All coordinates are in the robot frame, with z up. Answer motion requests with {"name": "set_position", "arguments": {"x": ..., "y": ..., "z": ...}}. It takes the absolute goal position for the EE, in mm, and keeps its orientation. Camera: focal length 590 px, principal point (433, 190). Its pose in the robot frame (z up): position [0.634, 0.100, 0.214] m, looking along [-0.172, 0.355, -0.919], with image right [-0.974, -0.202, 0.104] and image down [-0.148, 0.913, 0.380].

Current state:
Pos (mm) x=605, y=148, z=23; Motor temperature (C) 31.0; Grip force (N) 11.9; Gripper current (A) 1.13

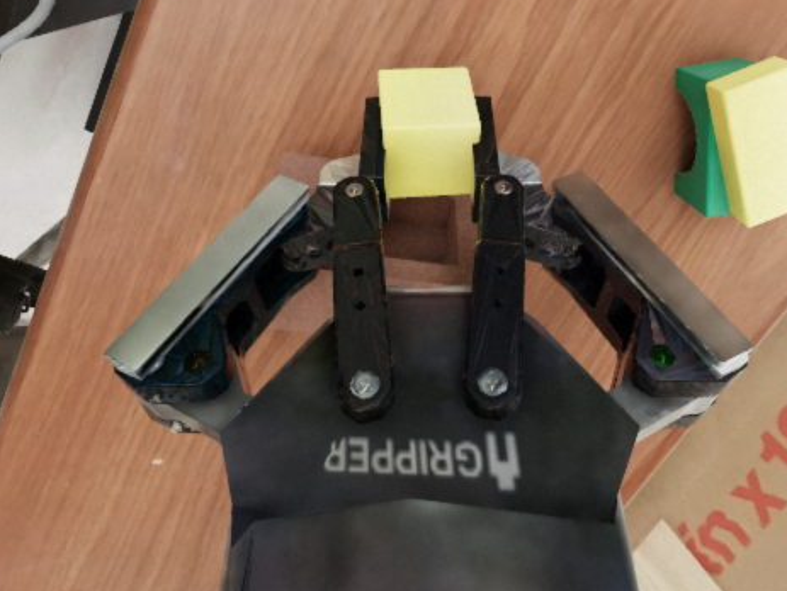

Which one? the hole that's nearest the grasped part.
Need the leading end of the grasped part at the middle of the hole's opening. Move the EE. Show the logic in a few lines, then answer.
Now at x=605, y=148, z=23
Move by x=0, y=23, z=-2
x: 605 + 0 = 605
y: 148 + 23 = 171
z: 23 - 2 = 21
Answer: {"name": "set_position", "arguments": {"x": 605, "y": 171, "z": 21}}
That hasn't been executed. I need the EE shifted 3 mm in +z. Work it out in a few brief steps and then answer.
Now at x=605, y=148, z=23
Move by x=0, y=0, z=3
x: 605 + 0 = 605
y: 148 + 0 = 148
z: 23 + 3 = 26
Answer: {"name": "set_position", "arguments": {"x": 605, "y": 148, "z": 26}}
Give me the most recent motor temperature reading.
31.0 C
